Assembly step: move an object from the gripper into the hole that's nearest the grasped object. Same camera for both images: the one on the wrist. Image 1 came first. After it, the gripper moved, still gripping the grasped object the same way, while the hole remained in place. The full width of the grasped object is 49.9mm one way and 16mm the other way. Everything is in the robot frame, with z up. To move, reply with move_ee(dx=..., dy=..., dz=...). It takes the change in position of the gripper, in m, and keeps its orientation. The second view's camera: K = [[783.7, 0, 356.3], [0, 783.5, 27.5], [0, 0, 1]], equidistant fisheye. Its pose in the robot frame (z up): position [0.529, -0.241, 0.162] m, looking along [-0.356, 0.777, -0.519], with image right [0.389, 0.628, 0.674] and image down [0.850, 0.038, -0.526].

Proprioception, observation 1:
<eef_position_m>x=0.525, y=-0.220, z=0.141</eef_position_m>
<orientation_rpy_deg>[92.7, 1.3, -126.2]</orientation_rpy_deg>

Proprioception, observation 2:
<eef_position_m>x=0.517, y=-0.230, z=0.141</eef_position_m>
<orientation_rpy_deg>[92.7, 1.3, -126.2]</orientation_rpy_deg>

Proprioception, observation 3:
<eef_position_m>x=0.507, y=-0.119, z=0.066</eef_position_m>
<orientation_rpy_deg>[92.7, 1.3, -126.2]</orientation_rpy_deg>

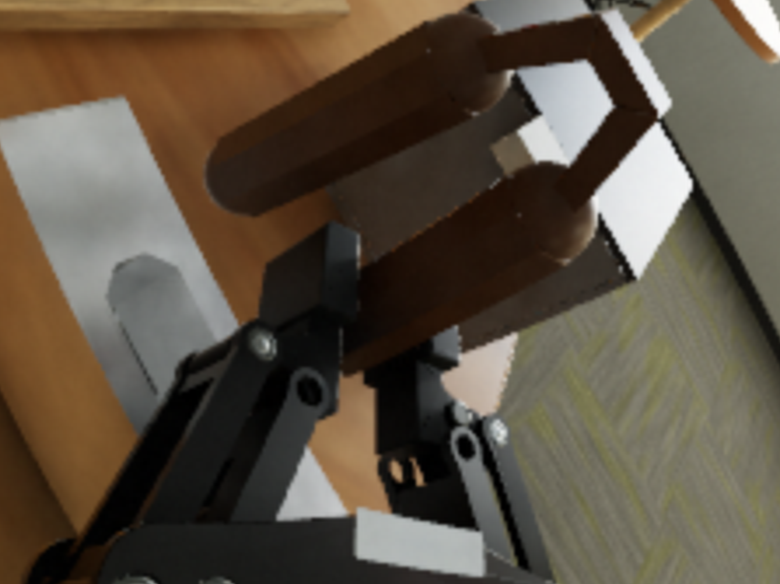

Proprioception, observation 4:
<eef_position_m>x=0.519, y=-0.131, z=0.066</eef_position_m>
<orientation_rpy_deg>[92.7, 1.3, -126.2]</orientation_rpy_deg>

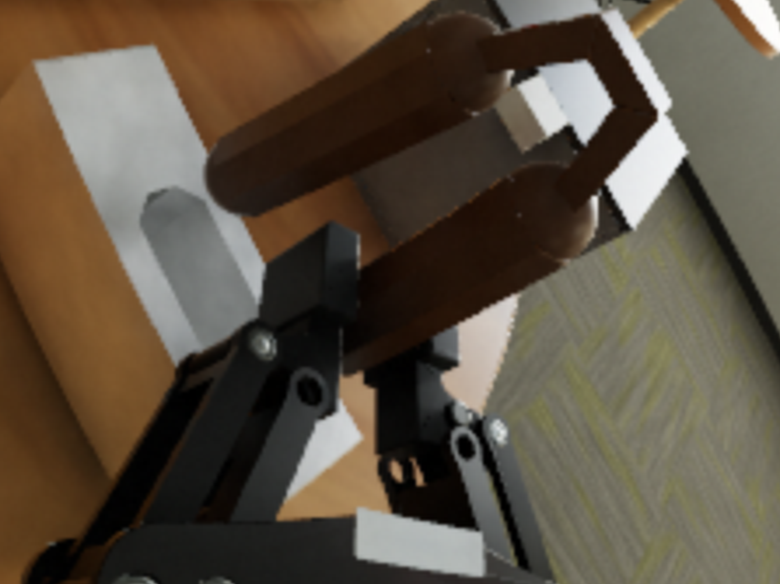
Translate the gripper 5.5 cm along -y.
move_ee(dx=0.000, dy=-0.055, dz=0.000)
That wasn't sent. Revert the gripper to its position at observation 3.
move_ee(dx=-0.012, dy=0.012, dz=0.000)
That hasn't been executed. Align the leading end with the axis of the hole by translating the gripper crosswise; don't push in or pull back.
move_ee(dx=0.004, dy=-0.007, dz=0.000)
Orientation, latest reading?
[92.7, 1.3, -126.2]
